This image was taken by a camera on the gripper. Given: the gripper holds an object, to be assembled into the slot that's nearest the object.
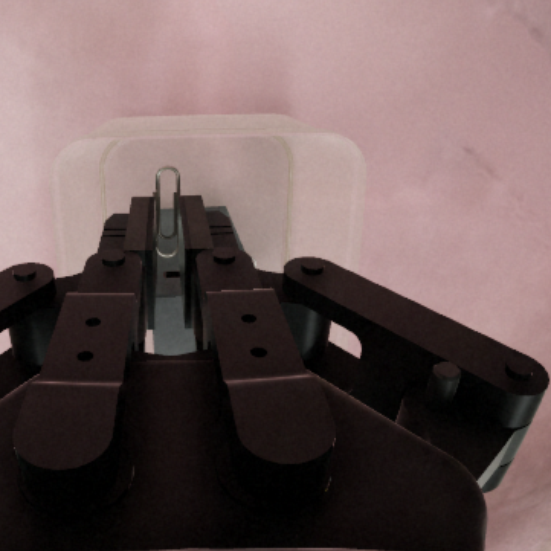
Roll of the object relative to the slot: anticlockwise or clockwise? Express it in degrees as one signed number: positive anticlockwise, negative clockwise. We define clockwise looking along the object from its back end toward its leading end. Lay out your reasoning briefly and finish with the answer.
Across its leading end, its midline runs from (157, 257) to (177, 256)
Matched to the slot, that would run from (157, 257) to (177, 257)
So it's rolled about 2° anticlockwise
=> 2
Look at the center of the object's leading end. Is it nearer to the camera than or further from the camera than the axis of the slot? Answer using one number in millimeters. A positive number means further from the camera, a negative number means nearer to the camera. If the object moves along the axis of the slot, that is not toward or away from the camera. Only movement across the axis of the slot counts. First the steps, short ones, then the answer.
Leading end at (167, 257), slot at (182, 274)
Gap along the axis ≈ 9.2 mm
Pushed straight in, it lands at (168, 284)
Its miss has a component of 10.4 px nearer to the camera
Scale that way ≈ 1.37 px/mm
Offset = 10.4 / 1.37 = 7.6 mm
=> -7.6
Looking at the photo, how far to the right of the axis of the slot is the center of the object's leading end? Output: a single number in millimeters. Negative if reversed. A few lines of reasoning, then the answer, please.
Leading end at (167, 257), slot at (182, 274)
Gap along the axis ≈ 9.2 mm
Pushed straight in, it lands at (168, 284)
Its miss has a component of 14.0 px to the left
Scale that way ≈ 3.19 px/mm
Offset = 14.0 / 3.19 = 4.4 mm
=> -4.4
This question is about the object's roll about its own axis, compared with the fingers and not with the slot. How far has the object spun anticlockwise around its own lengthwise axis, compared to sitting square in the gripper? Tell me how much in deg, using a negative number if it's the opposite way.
3
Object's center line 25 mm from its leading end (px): (166, 177)
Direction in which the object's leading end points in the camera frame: [0.02, 0.95, 0.32]
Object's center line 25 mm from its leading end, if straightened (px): (164, 177)
